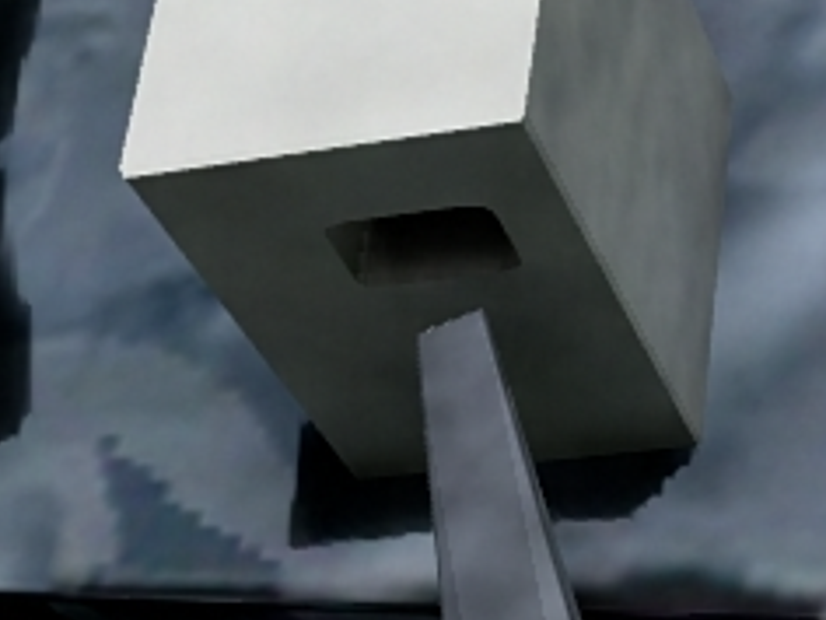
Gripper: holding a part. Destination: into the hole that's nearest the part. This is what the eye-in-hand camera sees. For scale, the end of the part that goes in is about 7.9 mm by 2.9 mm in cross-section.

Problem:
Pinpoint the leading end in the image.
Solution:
[450, 323]

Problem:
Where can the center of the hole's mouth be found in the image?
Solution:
[423, 247]

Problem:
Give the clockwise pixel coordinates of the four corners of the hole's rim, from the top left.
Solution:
[318, 225], [488, 202], [527, 268], [361, 289]

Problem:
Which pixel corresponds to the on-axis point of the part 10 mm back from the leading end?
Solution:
[474, 440]

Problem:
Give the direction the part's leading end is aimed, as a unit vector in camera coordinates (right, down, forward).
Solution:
[-0.19, -0.84, 0.50]

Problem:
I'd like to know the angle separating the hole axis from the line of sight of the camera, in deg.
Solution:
54

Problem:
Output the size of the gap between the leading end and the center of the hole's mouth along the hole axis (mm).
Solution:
4

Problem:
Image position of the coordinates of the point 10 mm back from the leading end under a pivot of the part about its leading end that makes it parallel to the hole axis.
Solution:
[432, 450]

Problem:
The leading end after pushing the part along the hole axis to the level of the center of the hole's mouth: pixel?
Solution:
[458, 272]

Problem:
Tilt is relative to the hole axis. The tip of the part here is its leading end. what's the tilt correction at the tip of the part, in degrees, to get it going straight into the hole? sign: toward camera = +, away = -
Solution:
+8°

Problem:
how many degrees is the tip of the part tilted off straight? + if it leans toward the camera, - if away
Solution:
-8°

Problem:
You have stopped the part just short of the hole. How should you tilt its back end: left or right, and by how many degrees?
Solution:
Left, 15°

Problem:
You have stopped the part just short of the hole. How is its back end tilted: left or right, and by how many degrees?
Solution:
Right, 15°

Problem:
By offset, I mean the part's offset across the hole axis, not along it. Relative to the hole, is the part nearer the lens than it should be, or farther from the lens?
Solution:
Farther

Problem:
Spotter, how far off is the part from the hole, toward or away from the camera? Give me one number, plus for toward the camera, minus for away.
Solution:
-2 mm

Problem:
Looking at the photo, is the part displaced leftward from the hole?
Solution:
No

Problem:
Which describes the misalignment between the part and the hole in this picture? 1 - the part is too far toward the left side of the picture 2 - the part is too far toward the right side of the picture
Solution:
2
